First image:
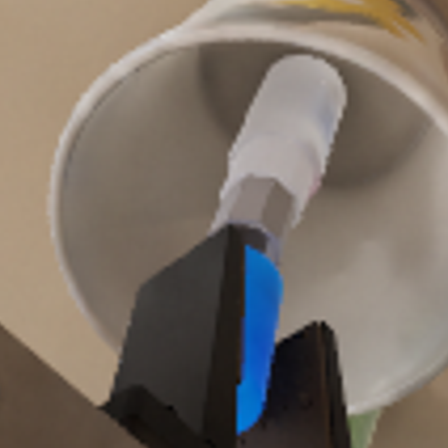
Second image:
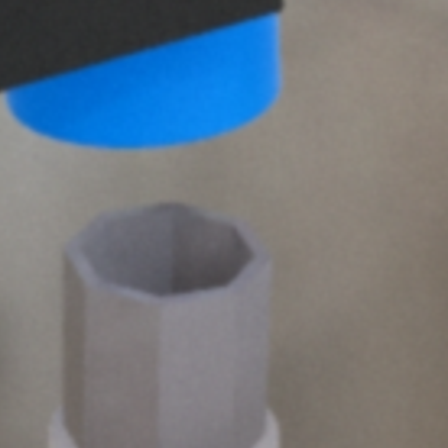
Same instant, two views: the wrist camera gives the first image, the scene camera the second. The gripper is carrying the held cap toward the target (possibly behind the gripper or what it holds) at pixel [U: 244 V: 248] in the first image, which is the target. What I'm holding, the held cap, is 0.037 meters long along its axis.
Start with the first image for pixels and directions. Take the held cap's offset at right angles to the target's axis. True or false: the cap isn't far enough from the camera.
True
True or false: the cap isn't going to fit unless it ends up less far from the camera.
False
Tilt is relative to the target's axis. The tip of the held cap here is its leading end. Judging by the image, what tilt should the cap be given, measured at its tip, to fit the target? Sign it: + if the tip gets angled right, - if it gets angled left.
5°
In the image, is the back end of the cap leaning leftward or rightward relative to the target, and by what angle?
Rightward, 5°
